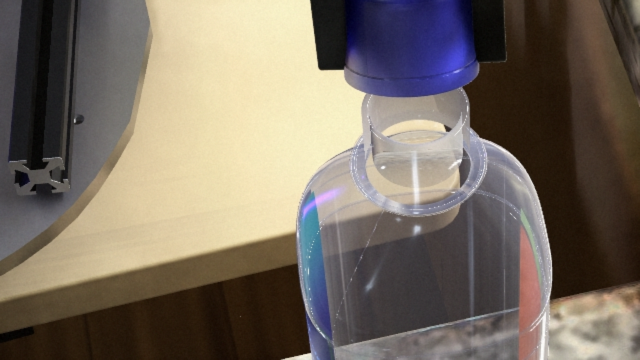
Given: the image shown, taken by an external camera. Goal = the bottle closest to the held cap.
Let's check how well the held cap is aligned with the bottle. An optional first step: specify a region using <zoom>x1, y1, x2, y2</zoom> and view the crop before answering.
<zoom>290, 10, 520, 240</zoom>
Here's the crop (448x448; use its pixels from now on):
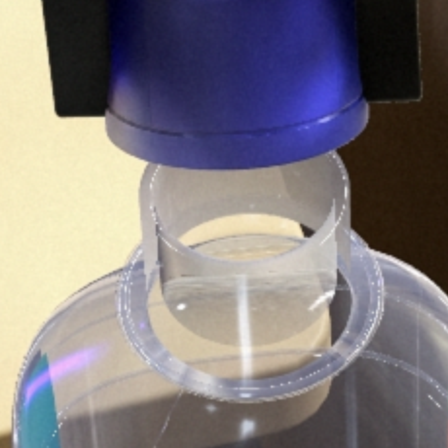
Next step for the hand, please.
Tilt the held cap's back end 26.7° closer to the camera, pivoting on its bottom. Then guide it straight on.
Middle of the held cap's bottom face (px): (237, 123)
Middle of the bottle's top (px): (244, 191)
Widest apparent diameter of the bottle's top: 212 px
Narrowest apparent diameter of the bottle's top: 158 px
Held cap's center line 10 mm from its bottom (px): (232, 42)
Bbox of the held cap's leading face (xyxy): [106, 78, 368, 171]
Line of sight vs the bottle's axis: 41.7°
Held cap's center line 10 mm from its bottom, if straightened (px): (234, 64)
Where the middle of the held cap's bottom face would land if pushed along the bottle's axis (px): (240, 188)
